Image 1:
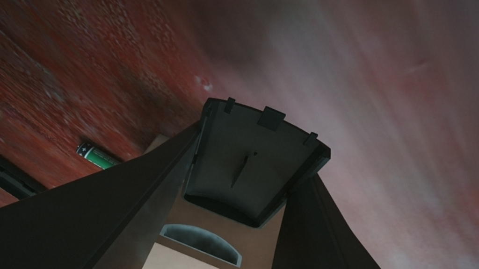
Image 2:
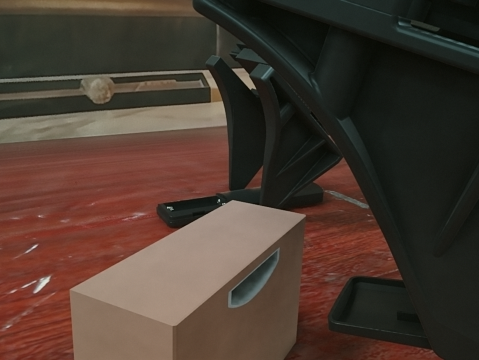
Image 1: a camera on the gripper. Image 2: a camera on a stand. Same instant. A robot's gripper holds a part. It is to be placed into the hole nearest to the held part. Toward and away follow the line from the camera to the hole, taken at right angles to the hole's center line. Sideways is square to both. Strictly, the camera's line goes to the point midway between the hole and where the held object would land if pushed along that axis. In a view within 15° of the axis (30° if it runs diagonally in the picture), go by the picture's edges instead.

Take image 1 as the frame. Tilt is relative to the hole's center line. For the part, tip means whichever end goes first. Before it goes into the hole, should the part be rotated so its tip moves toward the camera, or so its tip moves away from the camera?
It should be rotated so its tip moves toward the camera.
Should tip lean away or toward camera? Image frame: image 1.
toward
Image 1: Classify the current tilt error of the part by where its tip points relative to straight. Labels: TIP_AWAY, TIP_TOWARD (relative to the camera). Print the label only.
TIP_AWAY
